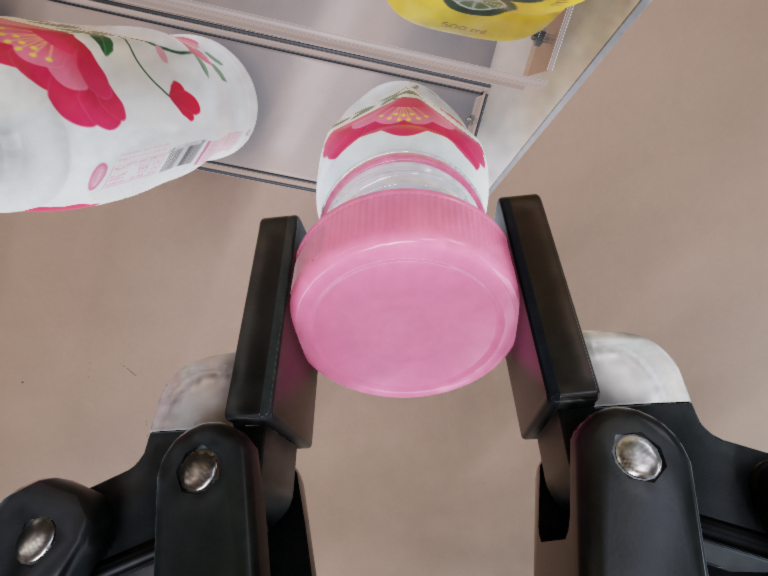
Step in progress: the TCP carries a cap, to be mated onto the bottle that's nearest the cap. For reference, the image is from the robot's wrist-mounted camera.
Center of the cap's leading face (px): (403, 286)
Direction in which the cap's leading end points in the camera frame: [0.01, -0.67, 0.75]
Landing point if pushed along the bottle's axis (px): (402, 260)
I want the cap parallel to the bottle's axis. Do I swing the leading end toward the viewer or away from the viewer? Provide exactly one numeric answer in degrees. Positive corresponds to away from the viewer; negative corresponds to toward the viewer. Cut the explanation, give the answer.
15.1
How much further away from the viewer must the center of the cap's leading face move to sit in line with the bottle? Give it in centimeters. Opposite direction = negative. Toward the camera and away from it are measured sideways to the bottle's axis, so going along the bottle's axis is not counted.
0.0
